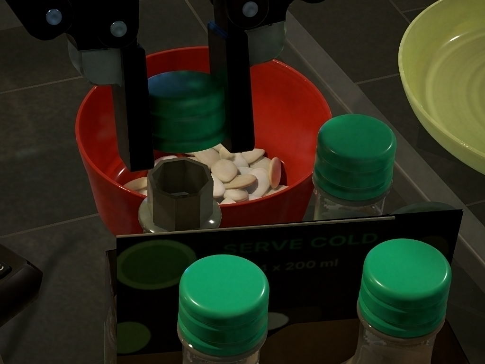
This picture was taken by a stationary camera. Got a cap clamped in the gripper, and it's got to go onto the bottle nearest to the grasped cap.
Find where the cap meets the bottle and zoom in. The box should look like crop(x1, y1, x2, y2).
crop(50, 60, 290, 300)
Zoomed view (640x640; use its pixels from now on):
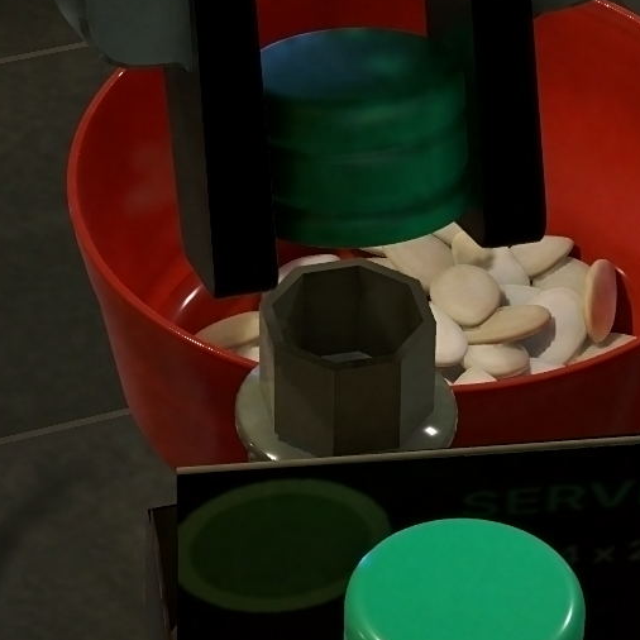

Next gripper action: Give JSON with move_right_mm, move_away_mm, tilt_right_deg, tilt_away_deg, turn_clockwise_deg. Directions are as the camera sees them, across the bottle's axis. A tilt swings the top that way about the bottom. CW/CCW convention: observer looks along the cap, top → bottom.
{"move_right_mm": -1.0, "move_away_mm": 3.7, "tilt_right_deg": 5, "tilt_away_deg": -15, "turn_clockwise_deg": 0}

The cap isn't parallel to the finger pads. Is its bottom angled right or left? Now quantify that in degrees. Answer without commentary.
1° right
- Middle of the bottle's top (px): (347, 312)
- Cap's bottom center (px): (357, 204)
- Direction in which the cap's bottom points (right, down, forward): [0.05, 0.90, 0.43]
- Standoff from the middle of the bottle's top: 1.9 cm
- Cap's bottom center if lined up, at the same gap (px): (349, 184)
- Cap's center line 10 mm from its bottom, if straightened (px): (359, 133)
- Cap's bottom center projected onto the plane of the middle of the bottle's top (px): (355, 333)
